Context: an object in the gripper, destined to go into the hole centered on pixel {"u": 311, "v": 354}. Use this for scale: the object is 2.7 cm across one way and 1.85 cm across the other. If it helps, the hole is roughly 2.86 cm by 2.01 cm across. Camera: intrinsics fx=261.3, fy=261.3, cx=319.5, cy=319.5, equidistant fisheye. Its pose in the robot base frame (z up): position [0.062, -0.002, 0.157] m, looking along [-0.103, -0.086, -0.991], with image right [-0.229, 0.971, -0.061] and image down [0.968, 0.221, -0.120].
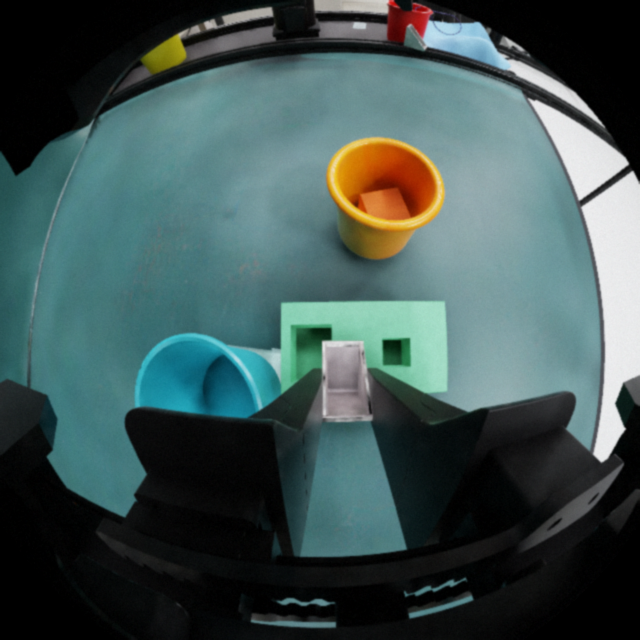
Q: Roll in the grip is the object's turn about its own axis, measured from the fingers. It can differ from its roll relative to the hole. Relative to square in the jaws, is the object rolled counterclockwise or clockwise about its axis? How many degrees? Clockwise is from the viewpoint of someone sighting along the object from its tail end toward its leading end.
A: 0°
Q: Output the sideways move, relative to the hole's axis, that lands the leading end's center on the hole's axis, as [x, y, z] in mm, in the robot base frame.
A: [-3.3, -16.0, 0.0]
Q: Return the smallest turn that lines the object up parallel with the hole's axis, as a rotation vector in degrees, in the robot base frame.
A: [5, -8, 0]
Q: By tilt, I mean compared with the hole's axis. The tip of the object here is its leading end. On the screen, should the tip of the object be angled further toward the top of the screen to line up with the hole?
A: No
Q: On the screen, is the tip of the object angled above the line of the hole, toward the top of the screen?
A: Yes
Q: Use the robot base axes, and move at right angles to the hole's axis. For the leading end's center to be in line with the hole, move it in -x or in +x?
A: -x
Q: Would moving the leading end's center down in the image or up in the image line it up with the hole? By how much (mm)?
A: up, 6.9 mm
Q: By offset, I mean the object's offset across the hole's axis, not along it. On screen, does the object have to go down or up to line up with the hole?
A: Up
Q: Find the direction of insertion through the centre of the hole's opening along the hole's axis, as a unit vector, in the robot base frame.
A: [0.00, 0.00, -1.00]
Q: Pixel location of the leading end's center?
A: (342, 368)
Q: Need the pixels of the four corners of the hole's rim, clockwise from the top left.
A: (290, 324), (331, 324), (332, 383), (290, 383)
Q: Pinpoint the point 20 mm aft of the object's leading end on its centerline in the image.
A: (346, 380)
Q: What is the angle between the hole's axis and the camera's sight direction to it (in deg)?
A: 5°
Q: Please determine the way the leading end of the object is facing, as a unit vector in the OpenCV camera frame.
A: [0.01, -0.04, 1.00]
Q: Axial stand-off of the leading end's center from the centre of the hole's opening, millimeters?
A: Unclear when looking along the axis: roughly 0 to 10 mm. A look from the side would help.
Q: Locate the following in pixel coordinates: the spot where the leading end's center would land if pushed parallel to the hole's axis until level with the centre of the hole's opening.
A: (342, 368)
